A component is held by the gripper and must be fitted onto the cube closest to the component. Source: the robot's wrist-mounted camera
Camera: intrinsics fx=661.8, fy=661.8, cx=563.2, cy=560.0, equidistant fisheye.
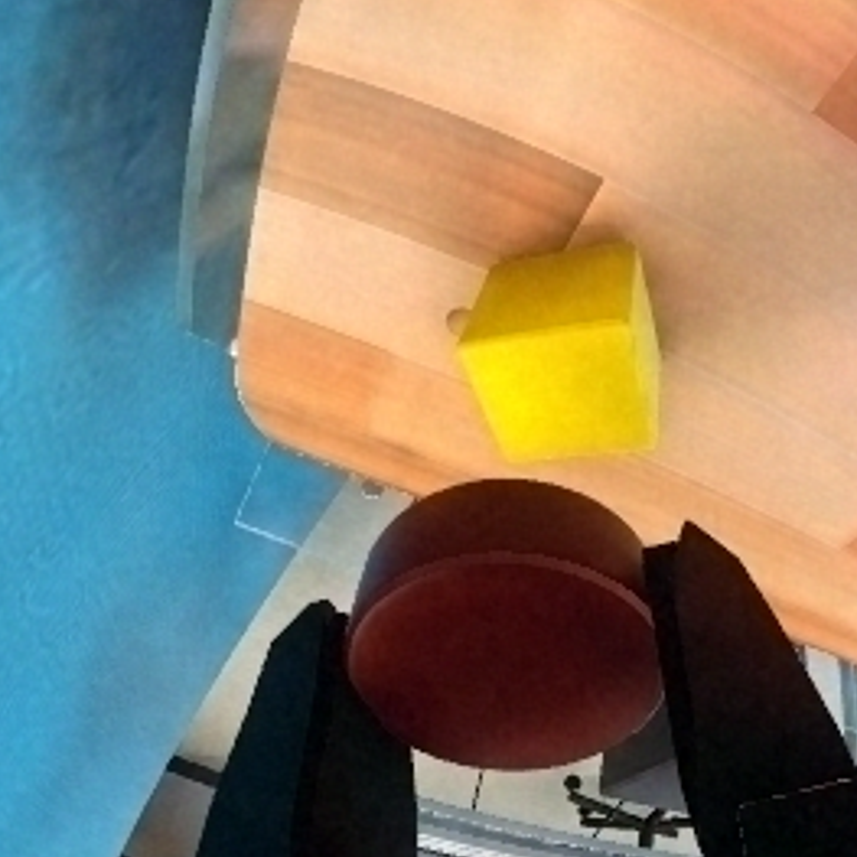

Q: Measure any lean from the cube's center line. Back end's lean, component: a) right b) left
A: a
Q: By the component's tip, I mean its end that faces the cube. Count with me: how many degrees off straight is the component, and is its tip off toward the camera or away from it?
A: 16 degrees, away from the camera.
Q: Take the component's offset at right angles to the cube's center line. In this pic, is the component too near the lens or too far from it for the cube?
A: Too far
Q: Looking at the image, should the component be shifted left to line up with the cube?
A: No
